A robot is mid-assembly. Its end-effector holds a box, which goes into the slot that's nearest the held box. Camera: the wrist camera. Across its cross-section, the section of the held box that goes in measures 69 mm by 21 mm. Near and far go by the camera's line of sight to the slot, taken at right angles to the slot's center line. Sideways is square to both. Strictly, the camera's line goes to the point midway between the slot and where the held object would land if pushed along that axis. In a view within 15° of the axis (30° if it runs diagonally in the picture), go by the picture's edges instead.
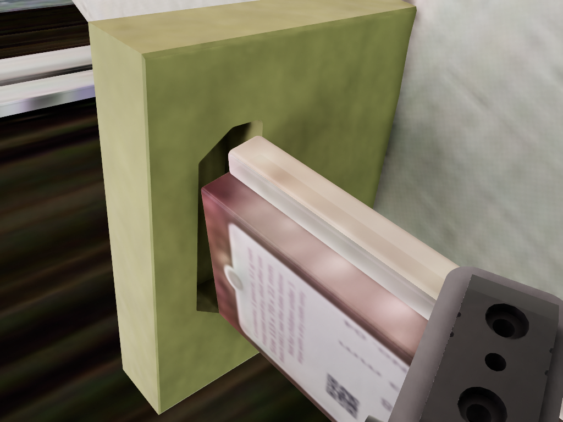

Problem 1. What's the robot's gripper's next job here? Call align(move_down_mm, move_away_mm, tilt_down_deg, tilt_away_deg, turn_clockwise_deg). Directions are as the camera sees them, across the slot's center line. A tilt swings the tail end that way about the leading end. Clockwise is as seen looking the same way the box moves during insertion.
align(0.0, 0.4, 0, -3, 11)

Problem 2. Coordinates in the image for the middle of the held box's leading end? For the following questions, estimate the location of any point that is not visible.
(237, 239)

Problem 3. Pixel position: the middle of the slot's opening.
(227, 231)

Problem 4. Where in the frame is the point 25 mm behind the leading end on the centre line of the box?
(296, 287)

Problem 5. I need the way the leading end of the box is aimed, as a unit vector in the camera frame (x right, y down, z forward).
[-0.69, -0.50, 0.53]

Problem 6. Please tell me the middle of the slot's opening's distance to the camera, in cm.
16.8 cm

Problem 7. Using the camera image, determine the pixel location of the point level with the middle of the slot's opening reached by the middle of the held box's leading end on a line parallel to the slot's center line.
(226, 230)
